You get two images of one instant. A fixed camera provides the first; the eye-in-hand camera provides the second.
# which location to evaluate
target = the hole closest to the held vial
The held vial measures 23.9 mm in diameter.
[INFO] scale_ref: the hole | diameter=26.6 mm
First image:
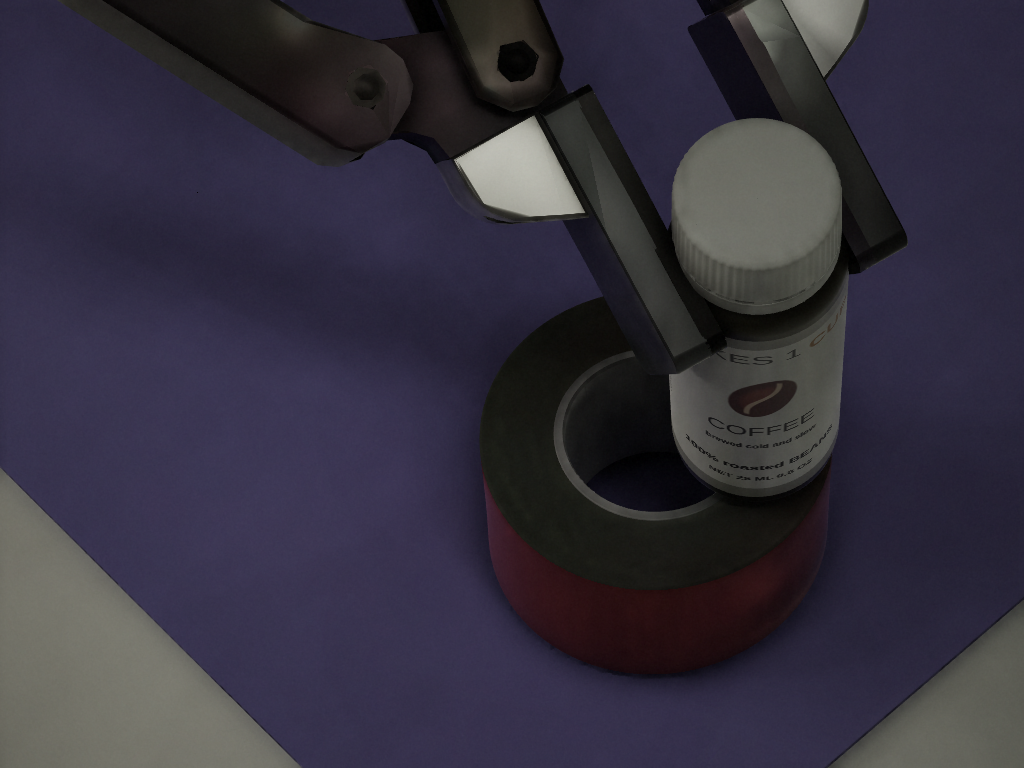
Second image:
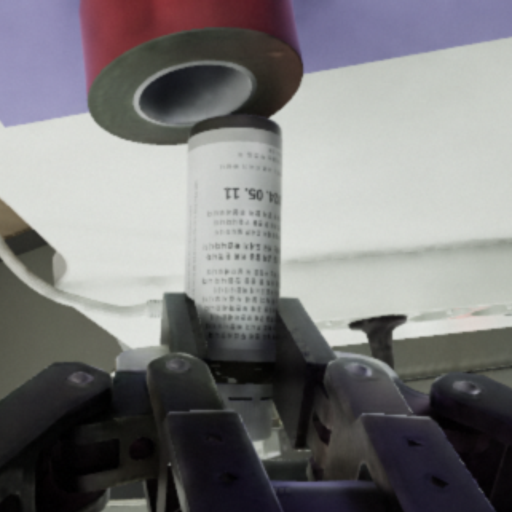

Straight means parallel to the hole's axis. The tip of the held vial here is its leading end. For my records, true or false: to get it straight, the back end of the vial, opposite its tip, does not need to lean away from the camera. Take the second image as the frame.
True
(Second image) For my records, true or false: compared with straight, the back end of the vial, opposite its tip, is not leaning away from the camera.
False
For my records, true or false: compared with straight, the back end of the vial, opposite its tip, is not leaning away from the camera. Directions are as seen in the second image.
False
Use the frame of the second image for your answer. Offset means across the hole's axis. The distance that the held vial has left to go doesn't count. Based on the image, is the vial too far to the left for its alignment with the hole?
No
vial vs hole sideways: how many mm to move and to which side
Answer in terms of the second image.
9 mm, left
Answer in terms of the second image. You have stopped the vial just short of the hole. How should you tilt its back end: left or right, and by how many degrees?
Right, 8°
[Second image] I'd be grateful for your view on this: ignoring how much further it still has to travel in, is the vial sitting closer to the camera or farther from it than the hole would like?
farther
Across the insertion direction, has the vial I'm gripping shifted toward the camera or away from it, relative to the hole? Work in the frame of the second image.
It has shifted away from the camera.
